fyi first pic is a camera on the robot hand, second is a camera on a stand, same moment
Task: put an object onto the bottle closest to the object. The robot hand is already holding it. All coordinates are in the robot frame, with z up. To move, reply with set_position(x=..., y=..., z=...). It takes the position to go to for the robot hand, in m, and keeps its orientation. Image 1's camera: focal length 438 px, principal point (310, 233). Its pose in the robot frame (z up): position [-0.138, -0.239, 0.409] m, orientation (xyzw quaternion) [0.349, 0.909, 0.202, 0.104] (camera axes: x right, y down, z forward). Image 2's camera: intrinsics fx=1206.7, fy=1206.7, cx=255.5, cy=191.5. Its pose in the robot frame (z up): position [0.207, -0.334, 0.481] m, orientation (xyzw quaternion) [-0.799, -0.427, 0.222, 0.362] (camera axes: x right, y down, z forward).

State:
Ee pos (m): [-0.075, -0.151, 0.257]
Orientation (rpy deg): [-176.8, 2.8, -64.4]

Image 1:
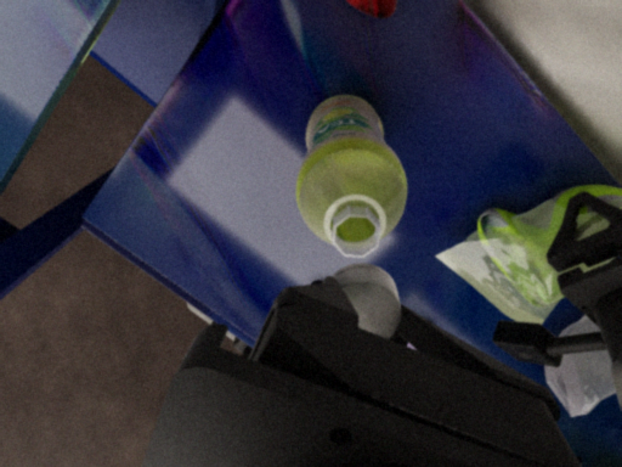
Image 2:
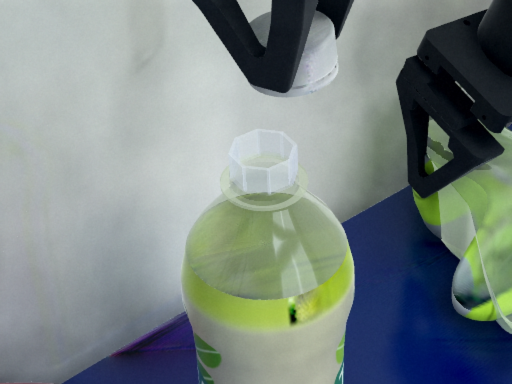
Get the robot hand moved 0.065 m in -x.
set_position(x=-0.140, y=-0.151, z=0.257)
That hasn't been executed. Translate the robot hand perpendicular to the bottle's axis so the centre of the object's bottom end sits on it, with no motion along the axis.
set_position(x=-0.082, y=-0.160, z=0.257)
